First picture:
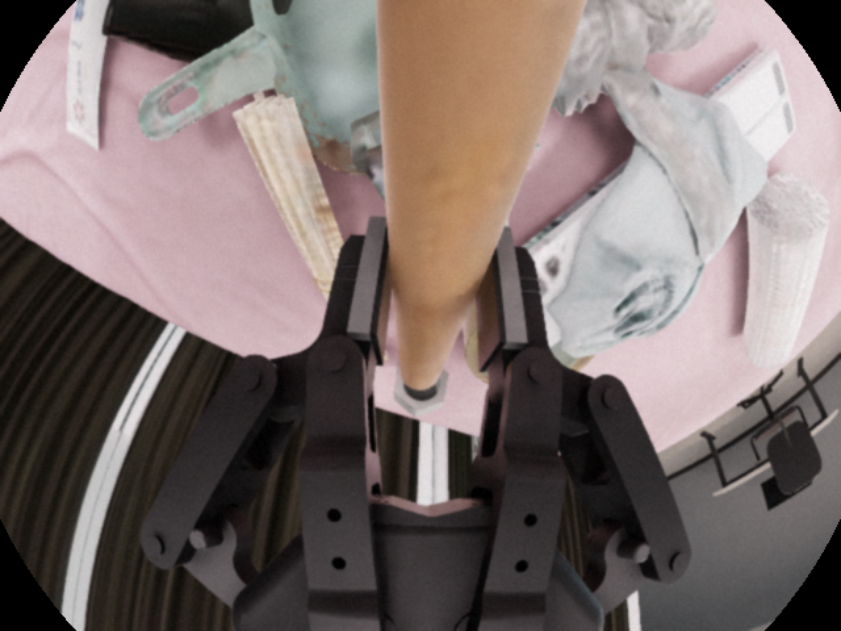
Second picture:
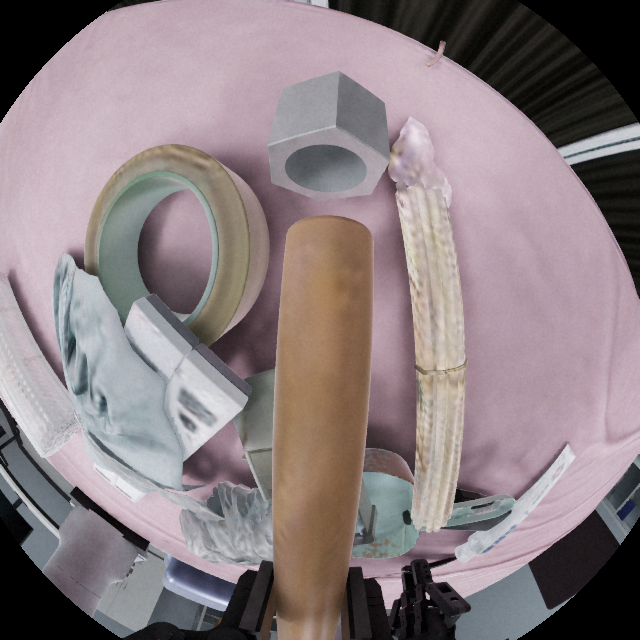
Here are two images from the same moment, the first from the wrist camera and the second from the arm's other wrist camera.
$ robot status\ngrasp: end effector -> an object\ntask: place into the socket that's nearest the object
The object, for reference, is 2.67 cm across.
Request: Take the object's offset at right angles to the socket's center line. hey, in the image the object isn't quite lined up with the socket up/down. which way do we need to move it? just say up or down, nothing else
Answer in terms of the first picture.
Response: down
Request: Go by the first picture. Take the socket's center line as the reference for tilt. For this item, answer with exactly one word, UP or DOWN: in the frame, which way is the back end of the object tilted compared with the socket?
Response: DOWN
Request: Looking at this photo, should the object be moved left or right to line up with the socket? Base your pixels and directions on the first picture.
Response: It should be moved right.
